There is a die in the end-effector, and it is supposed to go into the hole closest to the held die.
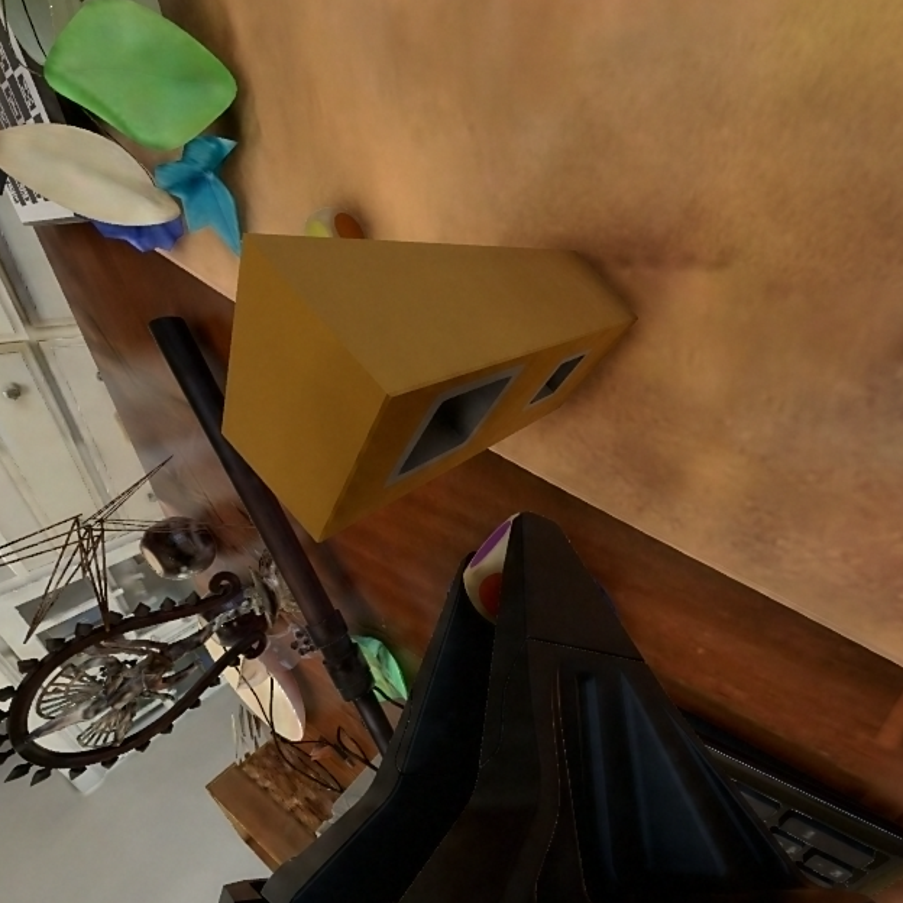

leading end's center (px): (490, 543)
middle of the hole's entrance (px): (455, 425)
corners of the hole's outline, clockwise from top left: (441, 401), (513, 374), (464, 442), (395, 477)
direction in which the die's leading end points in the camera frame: [-0.74, -0.66, -0.14]
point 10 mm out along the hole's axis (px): (483, 456)
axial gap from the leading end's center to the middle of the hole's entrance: 26 mm
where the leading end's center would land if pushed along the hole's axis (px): (419, 463)

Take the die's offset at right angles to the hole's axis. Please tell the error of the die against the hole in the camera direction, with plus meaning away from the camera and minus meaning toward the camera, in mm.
+4 mm

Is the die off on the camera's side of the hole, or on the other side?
the other side

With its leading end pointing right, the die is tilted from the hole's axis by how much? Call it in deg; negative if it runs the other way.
-7

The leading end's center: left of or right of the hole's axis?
left

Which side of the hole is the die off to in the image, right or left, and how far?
Left, 13 mm

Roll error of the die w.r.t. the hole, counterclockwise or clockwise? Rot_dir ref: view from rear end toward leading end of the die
clockwise

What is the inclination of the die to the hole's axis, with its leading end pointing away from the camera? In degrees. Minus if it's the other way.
-10
